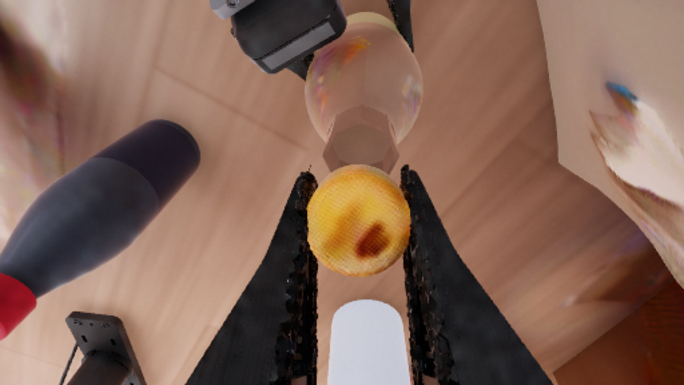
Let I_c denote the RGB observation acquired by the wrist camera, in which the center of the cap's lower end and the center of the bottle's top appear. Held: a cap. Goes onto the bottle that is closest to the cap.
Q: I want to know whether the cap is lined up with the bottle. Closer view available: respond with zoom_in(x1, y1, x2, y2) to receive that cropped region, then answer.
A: zoom_in(180, 30, 440, 290)
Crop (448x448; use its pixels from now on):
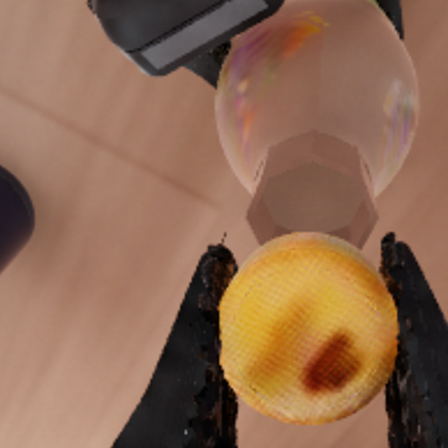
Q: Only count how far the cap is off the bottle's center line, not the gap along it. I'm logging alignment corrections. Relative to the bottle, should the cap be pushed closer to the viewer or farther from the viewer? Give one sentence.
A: It should be pushed closer to the viewer.
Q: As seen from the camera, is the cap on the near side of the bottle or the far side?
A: far
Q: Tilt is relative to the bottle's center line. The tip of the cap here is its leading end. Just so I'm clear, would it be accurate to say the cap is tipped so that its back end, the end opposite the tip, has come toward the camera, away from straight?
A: Yes
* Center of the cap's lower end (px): (307, 310)
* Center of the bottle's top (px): (311, 217)
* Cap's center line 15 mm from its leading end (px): (306, 333)
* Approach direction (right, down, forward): [0.07, -0.53, 0.84]
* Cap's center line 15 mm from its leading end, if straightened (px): (305, 359)
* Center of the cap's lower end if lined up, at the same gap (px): (309, 242)
